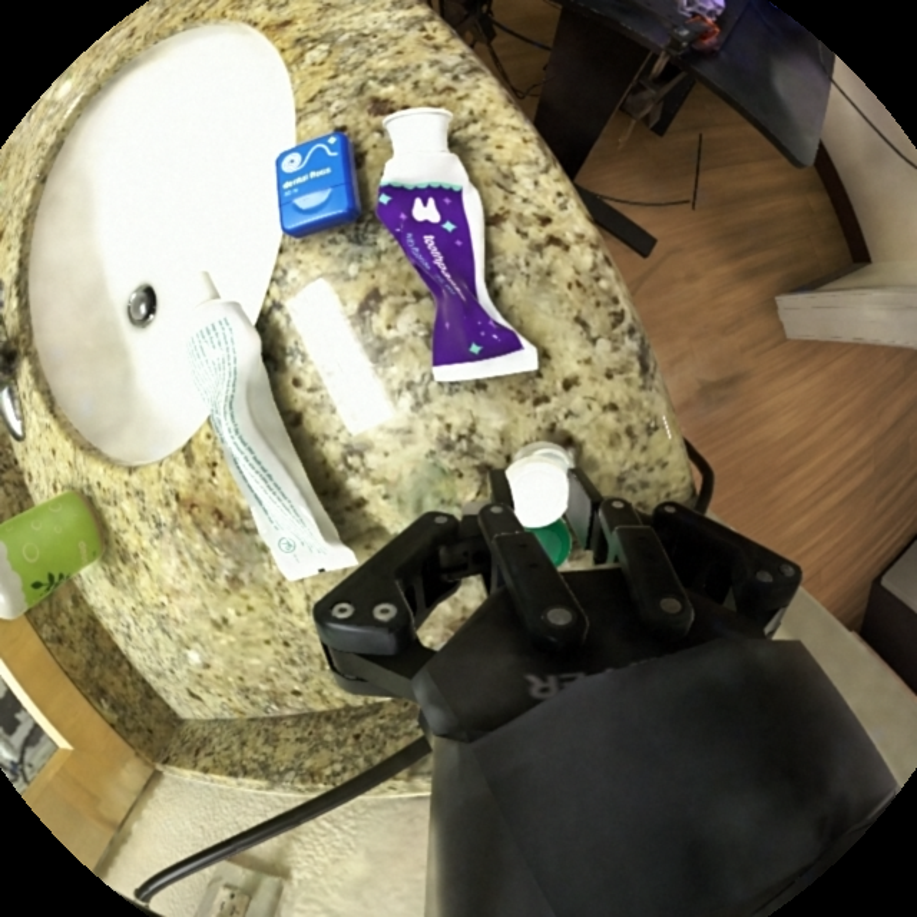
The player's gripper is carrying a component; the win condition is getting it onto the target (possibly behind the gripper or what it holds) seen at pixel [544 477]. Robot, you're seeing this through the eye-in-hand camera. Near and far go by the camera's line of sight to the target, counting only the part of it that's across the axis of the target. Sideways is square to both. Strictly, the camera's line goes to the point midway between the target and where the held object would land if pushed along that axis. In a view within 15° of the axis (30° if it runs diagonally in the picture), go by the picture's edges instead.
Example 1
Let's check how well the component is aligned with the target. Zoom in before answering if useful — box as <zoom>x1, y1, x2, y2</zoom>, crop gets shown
<zoom>450, 420, 600, 570</zoom>
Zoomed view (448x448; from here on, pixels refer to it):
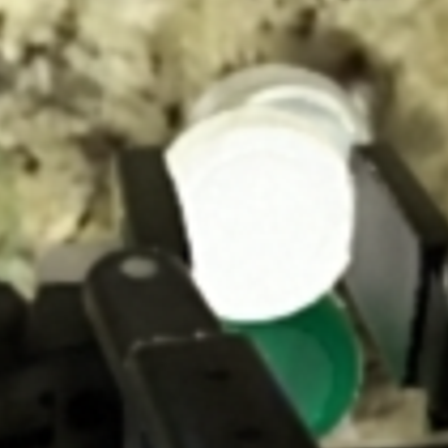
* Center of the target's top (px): (282, 172)
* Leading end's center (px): (250, 207)
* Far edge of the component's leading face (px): (287, 290)
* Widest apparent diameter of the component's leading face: 207 px
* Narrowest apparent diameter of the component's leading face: 189 px
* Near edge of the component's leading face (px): (208, 117)
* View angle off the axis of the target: 21°
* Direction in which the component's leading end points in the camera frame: [0.02, -0.31, 0.95]
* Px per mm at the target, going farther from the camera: 5.8
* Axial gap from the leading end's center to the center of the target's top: 7.8 mm
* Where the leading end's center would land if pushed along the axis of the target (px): (243, 190)

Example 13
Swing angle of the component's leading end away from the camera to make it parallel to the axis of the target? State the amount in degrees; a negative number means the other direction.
+3

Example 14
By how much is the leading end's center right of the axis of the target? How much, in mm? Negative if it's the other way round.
-6.8

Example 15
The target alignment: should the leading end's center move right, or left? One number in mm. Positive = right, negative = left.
+6.8
